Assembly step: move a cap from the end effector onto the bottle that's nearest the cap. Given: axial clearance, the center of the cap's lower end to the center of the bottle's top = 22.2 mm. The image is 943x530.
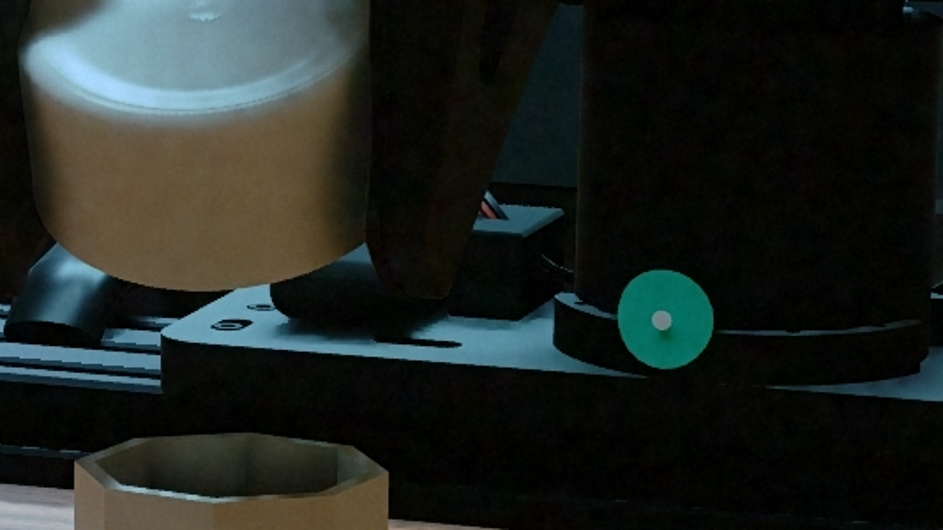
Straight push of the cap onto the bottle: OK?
Not yet. Swing the cap's rear end 6 degrees to the right and 27 degrees further from the camera, pivoting on its leading end. Move the cap 0.7 mm to the right and 5.0 mm nearer to the camera. Then slide it straight on.
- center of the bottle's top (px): (231, 466)
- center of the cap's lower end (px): (224, 174)
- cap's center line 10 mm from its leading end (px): (212, 69)
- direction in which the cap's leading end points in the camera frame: [0.04, 0.75, 0.66]
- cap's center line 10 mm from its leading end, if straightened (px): (226, 46)
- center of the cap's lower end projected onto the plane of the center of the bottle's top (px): (222, 451)
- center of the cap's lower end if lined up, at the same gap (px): (234, 185)
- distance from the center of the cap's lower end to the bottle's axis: 5.1 mm
